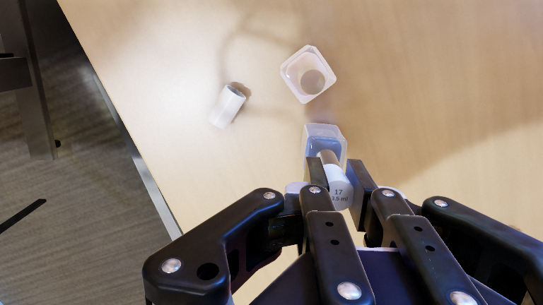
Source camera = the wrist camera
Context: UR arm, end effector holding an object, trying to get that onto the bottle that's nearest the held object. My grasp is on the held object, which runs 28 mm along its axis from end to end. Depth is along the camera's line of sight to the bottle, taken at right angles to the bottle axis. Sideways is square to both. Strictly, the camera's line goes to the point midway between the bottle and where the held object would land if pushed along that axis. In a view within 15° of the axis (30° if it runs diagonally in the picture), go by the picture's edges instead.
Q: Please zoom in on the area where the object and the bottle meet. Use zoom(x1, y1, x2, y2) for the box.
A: zoom(280, 150, 380, 250)
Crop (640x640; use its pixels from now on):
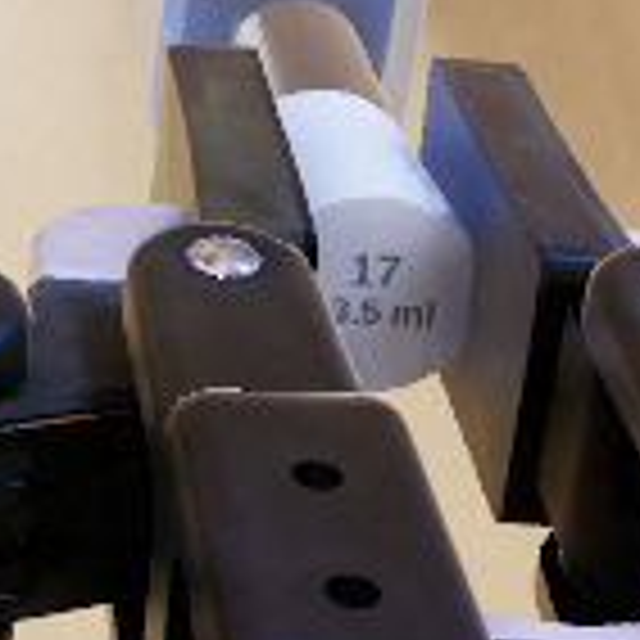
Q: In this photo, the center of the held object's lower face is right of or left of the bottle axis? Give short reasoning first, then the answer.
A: Leading end at (317, 182), bottle at (331, 157)
Gap along the axis ≈ 3.4 mm
Pushed straight on, it lands at (312, 166)
Its miss has a component of 21.4 px left
Scale that way ≈ 11.21 px/mm
Offset = 21.4 / 11.21 = 1.9 mm
So: Left
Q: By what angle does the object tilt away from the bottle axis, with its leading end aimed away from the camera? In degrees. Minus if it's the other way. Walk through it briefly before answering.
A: Leading end at (317, 182)
20 mm back along its center line: (356, 260)
If it were straight, that would be at (354, 287)
The difference has a component of 24.2 px closer to the camera
At about 11.17 px/mm, that's 24.2 / 11.17 = 2.2 mm
Its back end leans asin(2.2 / 20) = 6° that way, so its leading end points farther from the camera
So: 6
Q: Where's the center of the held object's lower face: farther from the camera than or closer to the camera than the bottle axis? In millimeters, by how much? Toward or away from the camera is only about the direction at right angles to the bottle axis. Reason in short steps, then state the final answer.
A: Leading end at (317, 182), bottle at (331, 157)
Gap along the axis ≈ 3.4 mm
Pushed straight on, it lands at (312, 166)
Its miss has a component of 2.5 px farther from the camera
Scale that way ≈ 10.01 px/mm
Offset = 2.5 / 10.01 = 0.2 mm
So: 0.2 mm farther
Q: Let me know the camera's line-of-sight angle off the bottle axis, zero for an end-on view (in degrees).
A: 26
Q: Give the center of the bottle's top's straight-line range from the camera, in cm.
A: 18.5 cm
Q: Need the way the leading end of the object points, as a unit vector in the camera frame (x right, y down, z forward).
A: [0.03, -0.23, 0.97]
